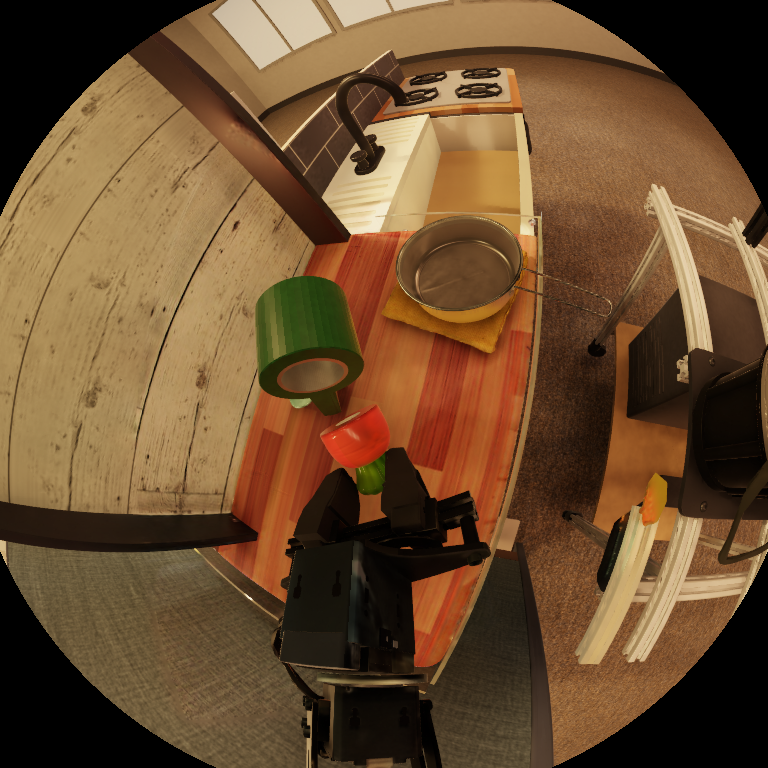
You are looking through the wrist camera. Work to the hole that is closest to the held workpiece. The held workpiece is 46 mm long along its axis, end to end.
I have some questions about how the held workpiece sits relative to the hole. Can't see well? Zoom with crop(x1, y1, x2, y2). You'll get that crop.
crop(250, 310, 480, 540)
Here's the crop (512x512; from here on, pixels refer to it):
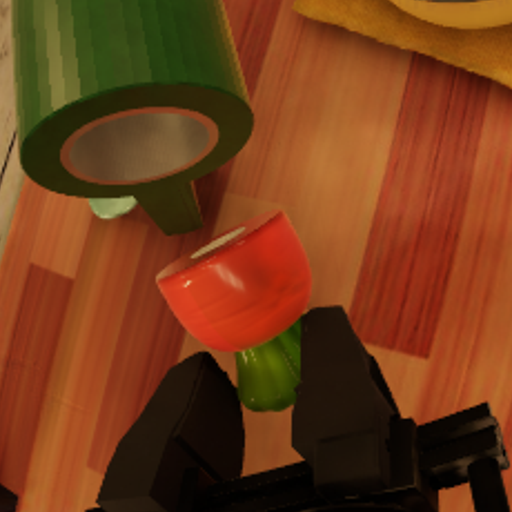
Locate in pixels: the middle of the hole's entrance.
(138, 150)
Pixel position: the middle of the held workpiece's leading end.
(216, 243)
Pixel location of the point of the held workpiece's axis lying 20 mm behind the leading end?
(254, 311)
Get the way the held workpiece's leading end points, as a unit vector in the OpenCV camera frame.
[-0.47, -0.88, -0.05]
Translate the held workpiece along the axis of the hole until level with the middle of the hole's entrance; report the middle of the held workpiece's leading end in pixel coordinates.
(192, 139)
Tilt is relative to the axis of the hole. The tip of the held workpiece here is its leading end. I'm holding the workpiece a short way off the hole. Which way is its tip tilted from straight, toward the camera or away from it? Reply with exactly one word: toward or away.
toward
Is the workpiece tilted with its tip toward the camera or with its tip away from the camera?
It's tilted 22° with its tip toward the camera.
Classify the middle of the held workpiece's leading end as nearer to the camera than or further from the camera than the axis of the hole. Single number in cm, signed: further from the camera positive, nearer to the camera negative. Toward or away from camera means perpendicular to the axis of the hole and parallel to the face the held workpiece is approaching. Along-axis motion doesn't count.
0.04
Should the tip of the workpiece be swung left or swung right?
It should be swung right.
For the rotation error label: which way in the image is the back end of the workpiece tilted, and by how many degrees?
Right, 16°
